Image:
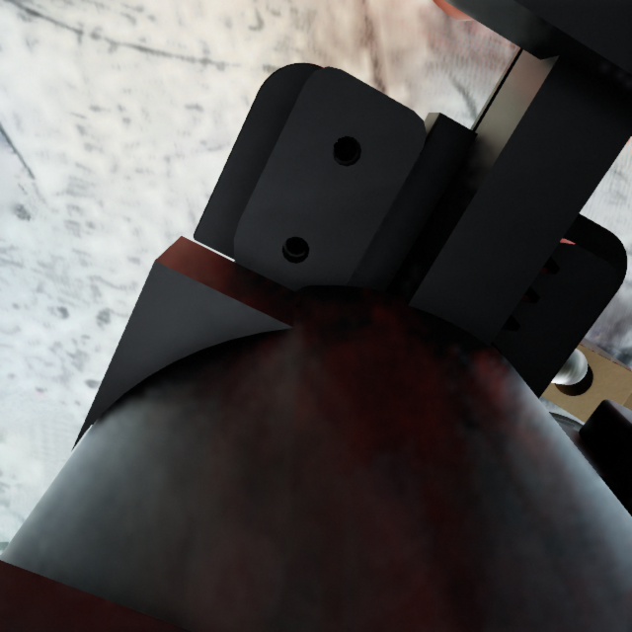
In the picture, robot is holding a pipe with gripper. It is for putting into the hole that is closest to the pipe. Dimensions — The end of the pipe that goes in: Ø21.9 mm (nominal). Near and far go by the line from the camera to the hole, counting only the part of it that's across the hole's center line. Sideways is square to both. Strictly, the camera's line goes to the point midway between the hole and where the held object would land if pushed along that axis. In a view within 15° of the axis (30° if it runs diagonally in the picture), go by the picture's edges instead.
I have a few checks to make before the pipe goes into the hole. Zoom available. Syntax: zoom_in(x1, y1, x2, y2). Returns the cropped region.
zoom_in(532, 310, 632, 410)
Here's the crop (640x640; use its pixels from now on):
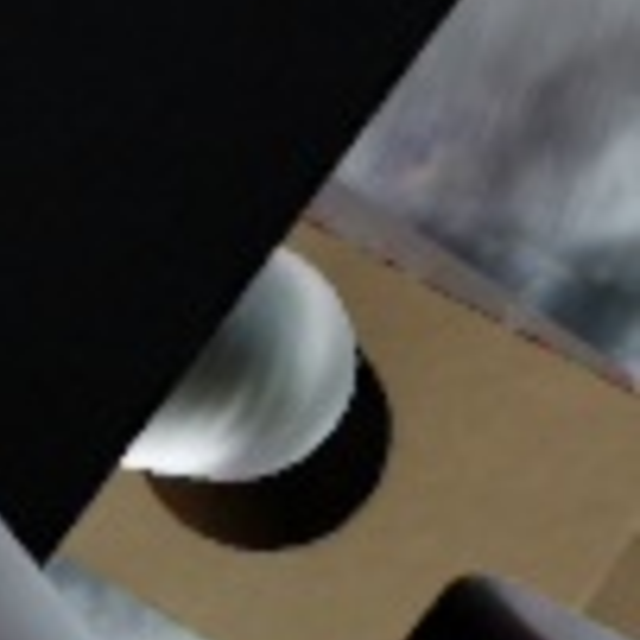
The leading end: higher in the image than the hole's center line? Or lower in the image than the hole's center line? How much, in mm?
higher, 4 mm
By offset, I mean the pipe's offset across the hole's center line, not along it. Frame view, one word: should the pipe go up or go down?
down
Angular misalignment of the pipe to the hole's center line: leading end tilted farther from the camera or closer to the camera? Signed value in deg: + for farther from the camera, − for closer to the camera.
6
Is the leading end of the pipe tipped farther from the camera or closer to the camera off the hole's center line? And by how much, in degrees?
farther, 6 degrees
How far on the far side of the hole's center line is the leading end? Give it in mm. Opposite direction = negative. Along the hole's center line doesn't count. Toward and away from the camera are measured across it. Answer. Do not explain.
-3
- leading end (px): (225, 357)
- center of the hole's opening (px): (259, 427)
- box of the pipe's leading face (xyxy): [99, 236, 358, 479]
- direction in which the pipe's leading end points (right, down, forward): [0.64, 0.14, 0.76]
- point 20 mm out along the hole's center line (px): (181, 390)
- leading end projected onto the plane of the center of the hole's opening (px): (310, 399)
